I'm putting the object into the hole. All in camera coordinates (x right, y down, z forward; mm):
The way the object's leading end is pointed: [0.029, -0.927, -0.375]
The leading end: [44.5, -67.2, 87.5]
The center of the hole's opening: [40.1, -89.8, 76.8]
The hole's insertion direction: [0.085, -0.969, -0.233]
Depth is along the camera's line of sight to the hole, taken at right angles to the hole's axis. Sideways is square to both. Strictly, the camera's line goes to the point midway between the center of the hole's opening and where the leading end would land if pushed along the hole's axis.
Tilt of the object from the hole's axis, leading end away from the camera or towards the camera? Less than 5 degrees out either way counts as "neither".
towards
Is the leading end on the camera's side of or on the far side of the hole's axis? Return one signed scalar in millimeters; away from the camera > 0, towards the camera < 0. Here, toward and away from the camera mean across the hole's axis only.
7
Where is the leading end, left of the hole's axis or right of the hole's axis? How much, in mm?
4 mm right
